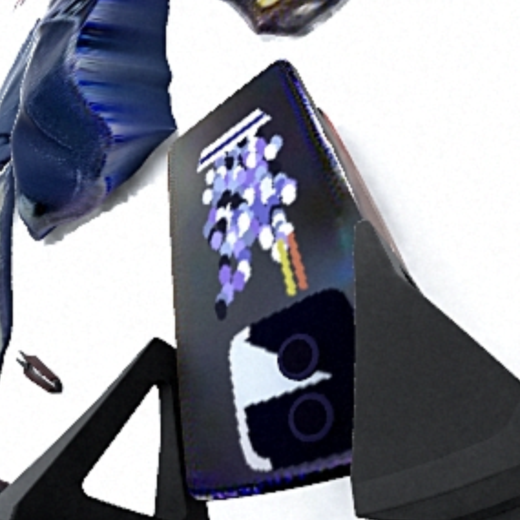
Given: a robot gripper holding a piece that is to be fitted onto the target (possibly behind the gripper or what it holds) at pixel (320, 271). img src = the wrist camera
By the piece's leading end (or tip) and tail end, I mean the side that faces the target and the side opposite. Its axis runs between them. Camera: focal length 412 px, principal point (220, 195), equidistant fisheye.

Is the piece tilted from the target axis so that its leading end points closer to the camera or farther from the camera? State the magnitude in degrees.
closer, 9°
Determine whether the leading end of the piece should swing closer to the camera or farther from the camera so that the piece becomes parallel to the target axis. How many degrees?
farther, 9°
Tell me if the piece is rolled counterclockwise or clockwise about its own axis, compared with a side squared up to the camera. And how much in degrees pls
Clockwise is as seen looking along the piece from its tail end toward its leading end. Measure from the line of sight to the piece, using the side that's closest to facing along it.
clockwise, 35°
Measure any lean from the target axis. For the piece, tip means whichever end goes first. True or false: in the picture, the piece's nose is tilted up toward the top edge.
False
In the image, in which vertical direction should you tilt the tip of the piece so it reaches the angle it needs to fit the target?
Up
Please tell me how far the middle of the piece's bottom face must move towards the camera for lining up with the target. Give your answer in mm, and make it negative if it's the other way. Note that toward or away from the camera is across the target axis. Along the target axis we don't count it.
0
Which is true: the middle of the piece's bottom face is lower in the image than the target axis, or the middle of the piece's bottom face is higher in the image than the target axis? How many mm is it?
higher, 3 mm
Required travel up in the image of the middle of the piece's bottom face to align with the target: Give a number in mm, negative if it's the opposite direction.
-3
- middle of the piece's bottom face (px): (263, 246)
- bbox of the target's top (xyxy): [217, 100, 462, 463]
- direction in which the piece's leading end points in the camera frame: [0.66, 0.46, 0.59]
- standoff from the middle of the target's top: 49 mm
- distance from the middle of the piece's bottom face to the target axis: 3 mm
